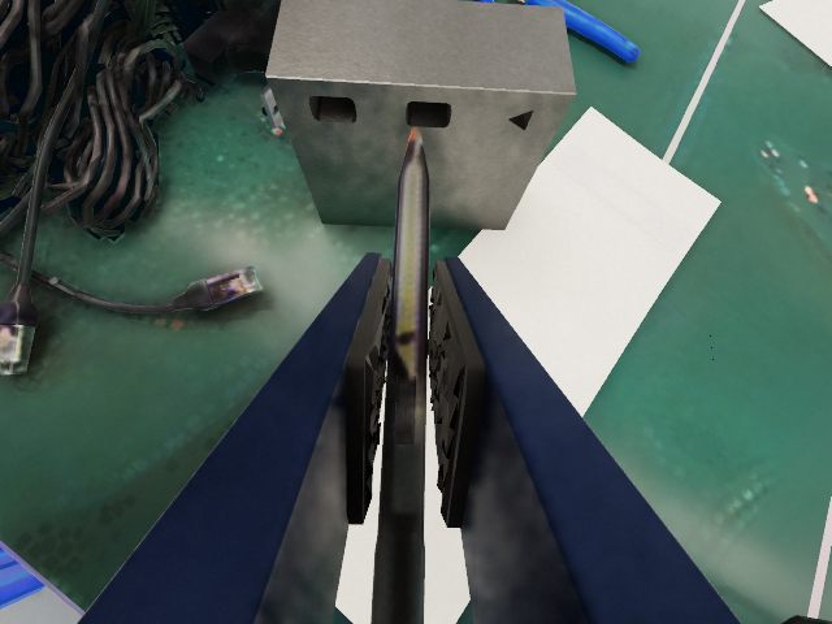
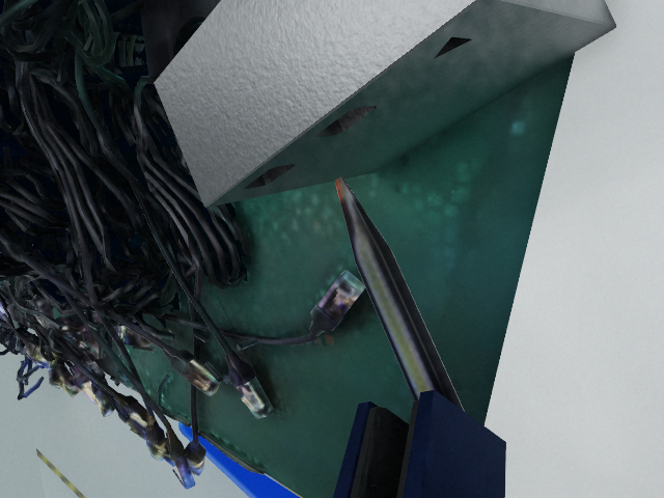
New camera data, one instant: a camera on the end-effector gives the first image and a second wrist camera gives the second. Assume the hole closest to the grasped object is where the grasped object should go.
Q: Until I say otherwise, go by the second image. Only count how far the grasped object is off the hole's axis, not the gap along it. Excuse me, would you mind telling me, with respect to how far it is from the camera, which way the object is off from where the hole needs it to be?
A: Too near the camera

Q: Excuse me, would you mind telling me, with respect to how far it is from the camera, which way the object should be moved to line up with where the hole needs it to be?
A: Farther from the camera

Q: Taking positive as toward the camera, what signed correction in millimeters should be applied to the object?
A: -2.1 mm

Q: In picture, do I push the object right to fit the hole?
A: Yes
